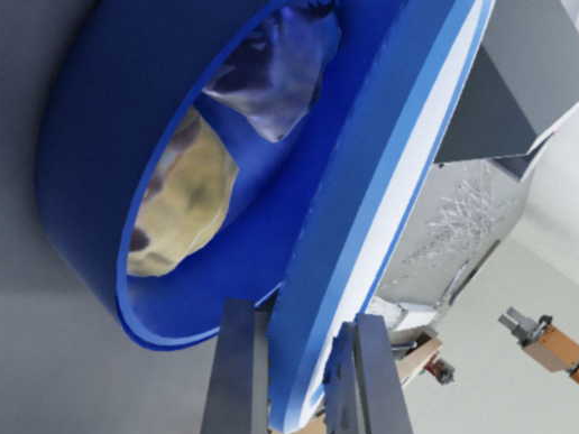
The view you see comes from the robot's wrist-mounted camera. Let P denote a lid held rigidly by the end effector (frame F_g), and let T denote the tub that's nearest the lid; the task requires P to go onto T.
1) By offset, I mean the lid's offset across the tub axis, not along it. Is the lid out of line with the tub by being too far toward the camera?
Yes
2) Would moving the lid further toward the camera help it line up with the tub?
No
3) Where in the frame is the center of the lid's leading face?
x=361, y=197
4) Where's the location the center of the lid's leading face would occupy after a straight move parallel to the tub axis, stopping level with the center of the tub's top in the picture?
x=305, y=156
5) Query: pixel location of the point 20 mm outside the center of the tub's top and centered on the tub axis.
x=362, y=236
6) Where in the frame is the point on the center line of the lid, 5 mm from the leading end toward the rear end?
x=383, y=207
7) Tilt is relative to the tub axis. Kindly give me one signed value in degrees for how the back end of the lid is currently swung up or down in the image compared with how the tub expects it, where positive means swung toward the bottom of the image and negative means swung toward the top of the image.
-13°
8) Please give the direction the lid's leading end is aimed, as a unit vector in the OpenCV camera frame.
[-0.91, -0.41, 0.04]
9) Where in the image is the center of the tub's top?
x=291, y=181
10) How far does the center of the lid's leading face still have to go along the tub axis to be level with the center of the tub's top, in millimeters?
15 mm
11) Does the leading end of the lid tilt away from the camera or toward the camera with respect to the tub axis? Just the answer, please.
Toward
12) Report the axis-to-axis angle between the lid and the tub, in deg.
16
